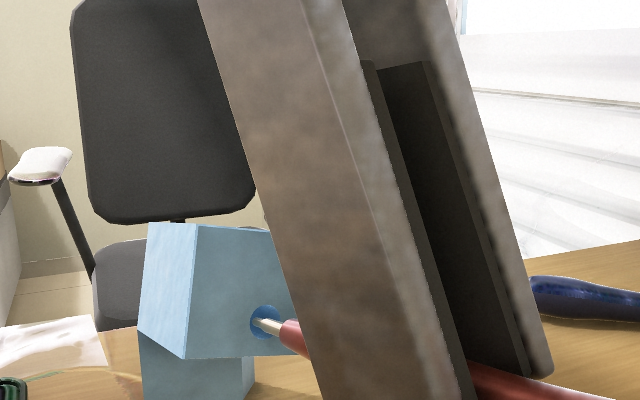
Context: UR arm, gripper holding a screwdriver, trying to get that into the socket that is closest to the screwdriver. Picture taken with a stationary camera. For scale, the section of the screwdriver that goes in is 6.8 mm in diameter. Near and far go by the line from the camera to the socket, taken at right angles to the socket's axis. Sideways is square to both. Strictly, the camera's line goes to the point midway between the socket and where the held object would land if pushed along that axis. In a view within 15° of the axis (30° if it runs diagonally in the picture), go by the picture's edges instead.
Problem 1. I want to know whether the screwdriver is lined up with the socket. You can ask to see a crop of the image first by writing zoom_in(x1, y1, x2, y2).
zoom_in(200, 270, 320, 390)
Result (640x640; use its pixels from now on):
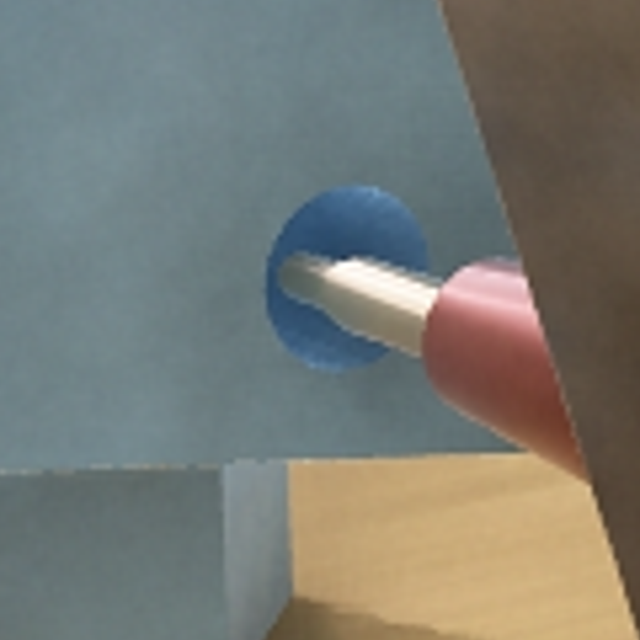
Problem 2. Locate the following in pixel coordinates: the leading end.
(279,269)
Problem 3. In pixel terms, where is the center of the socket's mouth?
(348,277)
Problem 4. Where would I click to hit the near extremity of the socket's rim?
(271,250)
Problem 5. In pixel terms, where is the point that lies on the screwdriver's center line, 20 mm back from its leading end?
(496,339)
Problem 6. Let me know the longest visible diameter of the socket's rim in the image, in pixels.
188 px
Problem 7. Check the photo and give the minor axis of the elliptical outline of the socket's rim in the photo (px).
159 px
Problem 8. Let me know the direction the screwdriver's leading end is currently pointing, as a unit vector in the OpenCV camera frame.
[-0.56, 0.03, 0.83]
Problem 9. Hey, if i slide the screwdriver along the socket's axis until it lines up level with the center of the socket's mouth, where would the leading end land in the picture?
(264,263)
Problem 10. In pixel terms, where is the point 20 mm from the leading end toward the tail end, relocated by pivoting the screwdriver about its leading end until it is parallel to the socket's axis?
(486,344)
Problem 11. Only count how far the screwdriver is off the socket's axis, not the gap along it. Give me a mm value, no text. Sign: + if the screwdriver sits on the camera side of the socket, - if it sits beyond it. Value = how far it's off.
4.6
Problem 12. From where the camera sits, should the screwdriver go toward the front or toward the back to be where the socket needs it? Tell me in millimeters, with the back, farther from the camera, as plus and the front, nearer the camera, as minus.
+4.6 mm
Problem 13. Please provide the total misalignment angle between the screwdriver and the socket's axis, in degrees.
1 degree
